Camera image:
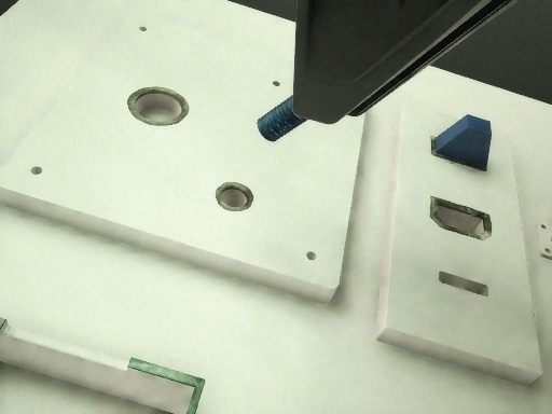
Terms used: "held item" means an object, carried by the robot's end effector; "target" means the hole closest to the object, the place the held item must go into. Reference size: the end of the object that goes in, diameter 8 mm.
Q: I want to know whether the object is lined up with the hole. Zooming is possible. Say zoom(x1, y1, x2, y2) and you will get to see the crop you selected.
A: zoom(170, 50, 380, 260)
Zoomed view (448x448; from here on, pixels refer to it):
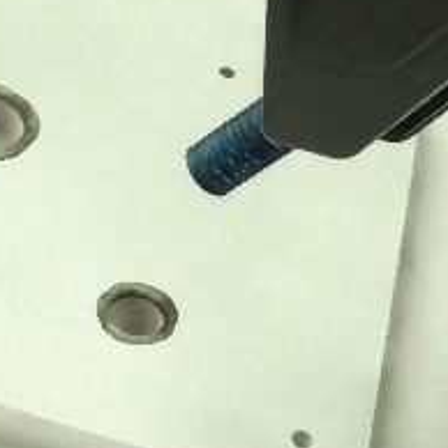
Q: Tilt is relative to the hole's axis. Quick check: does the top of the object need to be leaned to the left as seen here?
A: Yes.
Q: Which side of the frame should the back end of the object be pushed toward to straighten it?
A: Left
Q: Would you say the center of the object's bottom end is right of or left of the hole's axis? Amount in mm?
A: right, 4.6 mm
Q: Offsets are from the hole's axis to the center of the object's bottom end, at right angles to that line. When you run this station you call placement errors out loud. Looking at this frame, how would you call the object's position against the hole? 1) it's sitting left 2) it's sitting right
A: 2
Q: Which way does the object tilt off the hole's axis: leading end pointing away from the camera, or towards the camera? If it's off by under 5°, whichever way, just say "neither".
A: neither
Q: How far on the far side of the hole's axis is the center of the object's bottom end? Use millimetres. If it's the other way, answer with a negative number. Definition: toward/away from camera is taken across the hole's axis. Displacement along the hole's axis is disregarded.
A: -0.7
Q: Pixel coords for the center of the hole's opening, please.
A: (136, 314)
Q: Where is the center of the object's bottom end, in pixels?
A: (207, 171)
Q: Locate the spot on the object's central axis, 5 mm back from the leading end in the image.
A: (233, 153)
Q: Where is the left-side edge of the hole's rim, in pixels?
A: (108, 306)
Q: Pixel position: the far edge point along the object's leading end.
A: (213, 151)
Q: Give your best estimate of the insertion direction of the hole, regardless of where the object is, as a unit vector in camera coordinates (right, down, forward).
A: [-0.22, 0.63, 0.74]
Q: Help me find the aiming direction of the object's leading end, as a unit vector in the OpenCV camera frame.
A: [-0.69, 0.38, 0.62]
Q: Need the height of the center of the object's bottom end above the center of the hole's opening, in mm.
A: 32.3 mm
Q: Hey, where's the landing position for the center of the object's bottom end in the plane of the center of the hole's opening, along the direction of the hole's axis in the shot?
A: (164, 324)
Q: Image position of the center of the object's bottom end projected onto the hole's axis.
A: (175, 158)
